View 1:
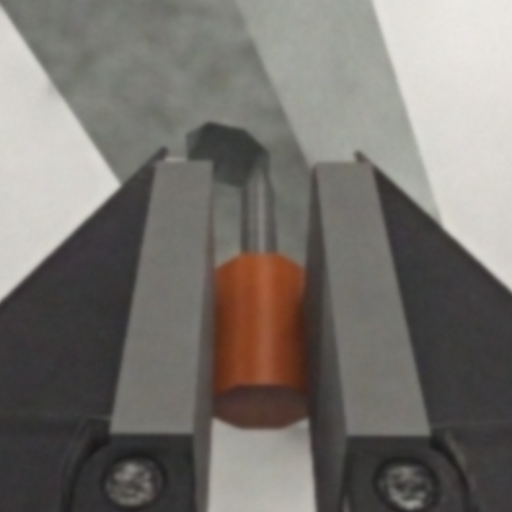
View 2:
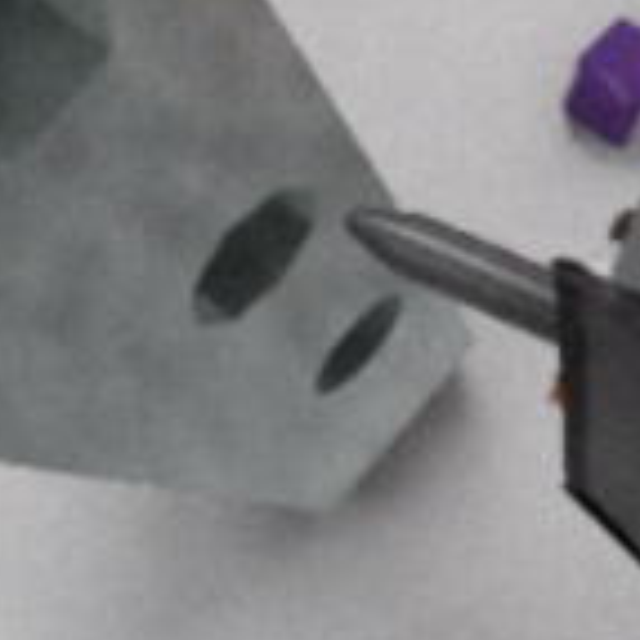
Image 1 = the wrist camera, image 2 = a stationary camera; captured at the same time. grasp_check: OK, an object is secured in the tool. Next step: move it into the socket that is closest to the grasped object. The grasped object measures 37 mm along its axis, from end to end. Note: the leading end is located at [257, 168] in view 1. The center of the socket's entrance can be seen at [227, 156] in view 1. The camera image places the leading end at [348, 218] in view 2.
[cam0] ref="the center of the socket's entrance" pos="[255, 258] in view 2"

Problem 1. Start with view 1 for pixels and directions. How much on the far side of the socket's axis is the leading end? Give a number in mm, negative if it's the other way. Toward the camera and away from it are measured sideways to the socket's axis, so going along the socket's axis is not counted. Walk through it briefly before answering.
View 1: leading end at [257, 168], socket at [227, 156]
View 2: leading end at [348, 218], socket at [255, 258]
Let g be the gap along the axis, d the offset away from view 1's camera, and s the offset to the right in view 1
s ≈ 4.8 mm
In view 1 it looks -0.1 mm out along the axis: 0.77 g + 0.64 d - 0.02 s = -0.1
In view 2 it looks -6.9 mm across the axis (down is positive): 0.6 d - 0.8 s = -6.9
Solving: g = 4.2 mm, d = -5.1 mm
Final answer: -5.1
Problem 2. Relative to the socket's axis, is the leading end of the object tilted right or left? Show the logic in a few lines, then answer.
Leading end at [257, 168]
30 mm back along its center line: [260, 354]
If it were straight, that would be at [189, 344]
The difference has a component of 69.2 px right
At about 8.23 px/mm, that's 69.2 / 8.23 = 8.4 mm
Its tail end leans asin(8.4 / 30) = 16° that way, so its leading end points left
Final answer: Left
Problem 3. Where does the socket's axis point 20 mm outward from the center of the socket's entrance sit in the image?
[183, 259]
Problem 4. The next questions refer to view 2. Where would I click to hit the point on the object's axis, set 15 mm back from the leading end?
[531, 298]
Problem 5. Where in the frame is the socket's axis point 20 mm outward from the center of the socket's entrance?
[450, 423]
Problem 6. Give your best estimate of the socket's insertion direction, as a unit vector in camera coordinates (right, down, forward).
[-0.68, -0.61, 0.41]
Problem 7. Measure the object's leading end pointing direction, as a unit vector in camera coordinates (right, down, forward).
[-0.86, -0.41, 0.31]
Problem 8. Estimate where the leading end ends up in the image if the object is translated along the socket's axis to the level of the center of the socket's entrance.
[309, 187]
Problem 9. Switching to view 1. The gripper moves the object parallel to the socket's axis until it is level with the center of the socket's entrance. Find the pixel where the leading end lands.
[265, 148]
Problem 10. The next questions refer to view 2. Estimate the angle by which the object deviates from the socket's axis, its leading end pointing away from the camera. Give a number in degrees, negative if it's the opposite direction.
-8
